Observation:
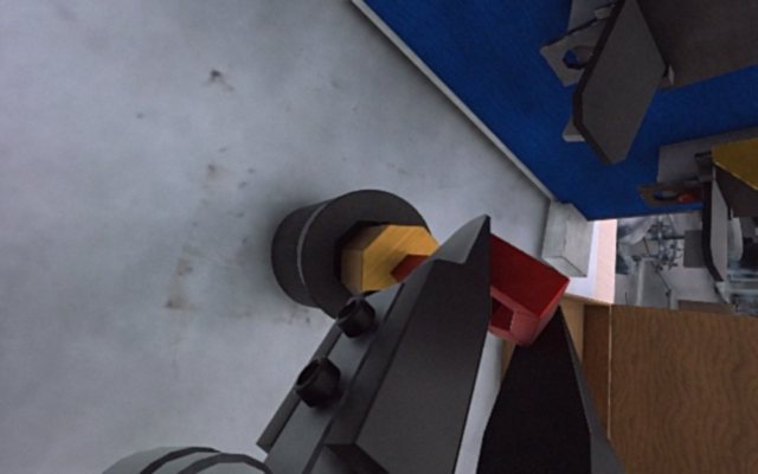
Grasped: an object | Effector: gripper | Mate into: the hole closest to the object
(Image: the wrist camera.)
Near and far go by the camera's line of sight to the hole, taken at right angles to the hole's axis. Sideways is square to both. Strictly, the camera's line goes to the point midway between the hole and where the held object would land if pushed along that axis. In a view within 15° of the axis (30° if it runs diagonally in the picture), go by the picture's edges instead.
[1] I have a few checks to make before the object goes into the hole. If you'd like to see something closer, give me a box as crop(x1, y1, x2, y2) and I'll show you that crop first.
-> crop(330, 100, 650, 420)
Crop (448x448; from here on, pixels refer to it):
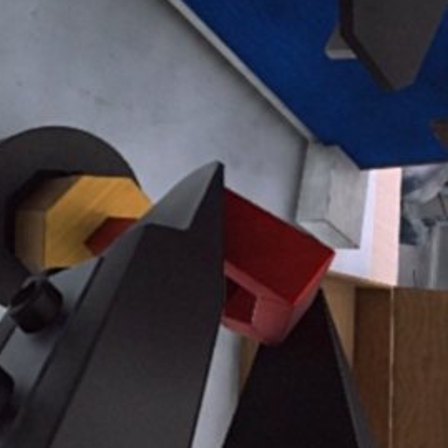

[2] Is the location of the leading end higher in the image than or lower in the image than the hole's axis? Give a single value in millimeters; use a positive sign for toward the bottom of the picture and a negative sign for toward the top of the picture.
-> 1.9

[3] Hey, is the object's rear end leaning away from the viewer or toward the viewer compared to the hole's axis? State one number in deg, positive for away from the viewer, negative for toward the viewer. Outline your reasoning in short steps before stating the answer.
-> If it were straight, the object would be seen about 18° from end-on
It's seen about 19° from end-on
Its rear end leans 19 - 18 = 1° away from the viewer, so its leading end points toward the viewer
Answer: 1

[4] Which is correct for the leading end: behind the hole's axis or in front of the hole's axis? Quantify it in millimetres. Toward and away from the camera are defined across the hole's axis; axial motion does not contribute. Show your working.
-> Leading end at (66, 233), hole at (58, 223)
Gap along the axis ≈ 1.8 mm
Pushed straight in, it lands at (64, 232)
Its miss has a component of 9.0 px away from the viewer
Scale that way ≈ 3.0 px/mm
Offset = 9.0 / 3.0 = 3.0 mm
Answer: Behind, 3.0 mm

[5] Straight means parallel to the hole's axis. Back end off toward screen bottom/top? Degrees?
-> Toward screen top, 4°

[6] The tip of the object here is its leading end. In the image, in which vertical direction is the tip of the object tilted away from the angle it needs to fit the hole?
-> Down

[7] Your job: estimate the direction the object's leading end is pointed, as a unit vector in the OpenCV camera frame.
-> [-0.33, 0.02, 0.94]

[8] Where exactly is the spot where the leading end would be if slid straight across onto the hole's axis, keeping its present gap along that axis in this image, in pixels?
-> (59, 224)
